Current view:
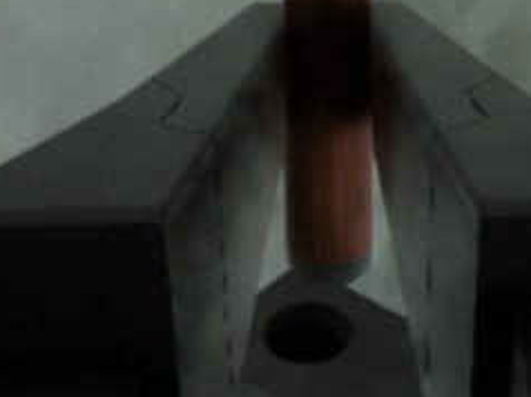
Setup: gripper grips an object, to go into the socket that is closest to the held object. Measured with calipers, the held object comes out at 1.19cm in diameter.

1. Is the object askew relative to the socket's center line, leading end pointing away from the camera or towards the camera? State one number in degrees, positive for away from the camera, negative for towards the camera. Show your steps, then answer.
If it were straight, the object would be seen about 50° from end-on
It's seen about 44° from end-on
Its back end leans 50 - 44 = 6° towards the camera, so its leading end points away from the camera
Answer: 6
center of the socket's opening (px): [307, 332]
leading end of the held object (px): [330, 262]
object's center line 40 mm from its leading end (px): [327, 33]
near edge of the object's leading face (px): [330, 293]
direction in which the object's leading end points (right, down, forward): [-0.03, 0.80, 0.59]
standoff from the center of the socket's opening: 12.4 mm
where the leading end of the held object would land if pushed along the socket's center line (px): [330, 331]
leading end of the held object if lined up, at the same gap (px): [306, 263]
